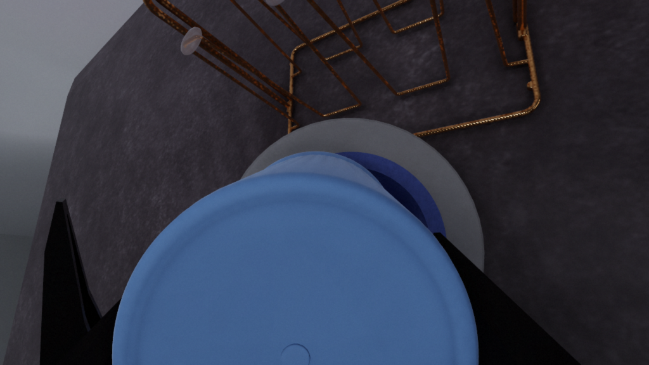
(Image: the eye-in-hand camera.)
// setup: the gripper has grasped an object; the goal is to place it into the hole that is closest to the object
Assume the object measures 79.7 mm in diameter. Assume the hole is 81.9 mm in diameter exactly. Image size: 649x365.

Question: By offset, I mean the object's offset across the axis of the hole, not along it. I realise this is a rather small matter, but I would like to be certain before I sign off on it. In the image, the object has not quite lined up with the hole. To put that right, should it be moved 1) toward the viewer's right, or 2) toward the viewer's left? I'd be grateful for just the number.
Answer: 1
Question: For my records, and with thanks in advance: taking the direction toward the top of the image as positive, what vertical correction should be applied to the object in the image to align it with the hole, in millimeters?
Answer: -5.7 mm
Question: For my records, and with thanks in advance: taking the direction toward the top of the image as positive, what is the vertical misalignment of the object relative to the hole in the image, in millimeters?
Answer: +5.7 mm
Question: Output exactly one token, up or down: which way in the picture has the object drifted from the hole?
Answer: up
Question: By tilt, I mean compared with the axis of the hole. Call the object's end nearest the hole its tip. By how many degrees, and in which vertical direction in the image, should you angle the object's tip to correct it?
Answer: 11° down
